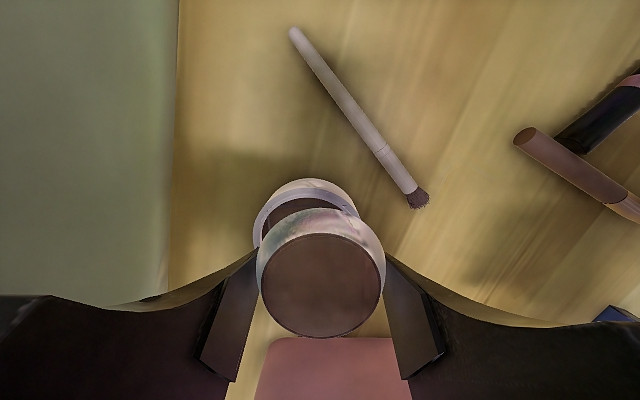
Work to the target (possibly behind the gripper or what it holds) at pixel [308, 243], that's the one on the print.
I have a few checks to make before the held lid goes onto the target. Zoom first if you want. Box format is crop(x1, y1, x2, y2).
crop(180, 120, 410, 350)
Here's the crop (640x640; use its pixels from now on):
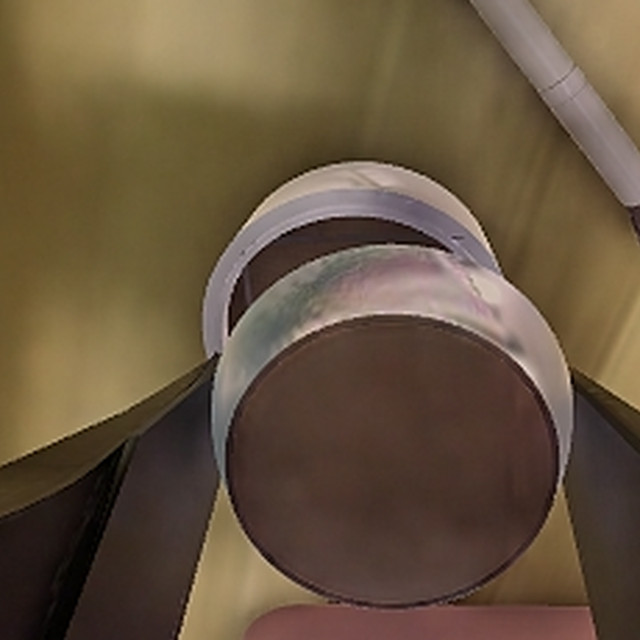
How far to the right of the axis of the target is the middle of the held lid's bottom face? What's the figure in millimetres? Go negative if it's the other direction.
8.6
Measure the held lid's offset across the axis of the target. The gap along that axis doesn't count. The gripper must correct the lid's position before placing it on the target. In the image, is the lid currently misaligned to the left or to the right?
To the right
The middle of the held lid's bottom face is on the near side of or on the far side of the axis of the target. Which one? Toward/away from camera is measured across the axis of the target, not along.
Far side
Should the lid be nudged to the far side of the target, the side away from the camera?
No
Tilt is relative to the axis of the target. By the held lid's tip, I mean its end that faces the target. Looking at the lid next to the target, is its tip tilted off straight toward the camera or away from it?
Its tip is tilted off away from the camera.
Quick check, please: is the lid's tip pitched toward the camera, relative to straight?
No
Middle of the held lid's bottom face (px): [391, 418]
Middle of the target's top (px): [357, 343]
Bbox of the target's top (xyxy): [213, 208, 500, 457]
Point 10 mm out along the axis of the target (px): [354, 367]
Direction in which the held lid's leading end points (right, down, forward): [0.00, -0.23, 0.97]
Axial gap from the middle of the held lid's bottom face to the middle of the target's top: 20.3 mm
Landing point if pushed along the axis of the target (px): [392, 363]
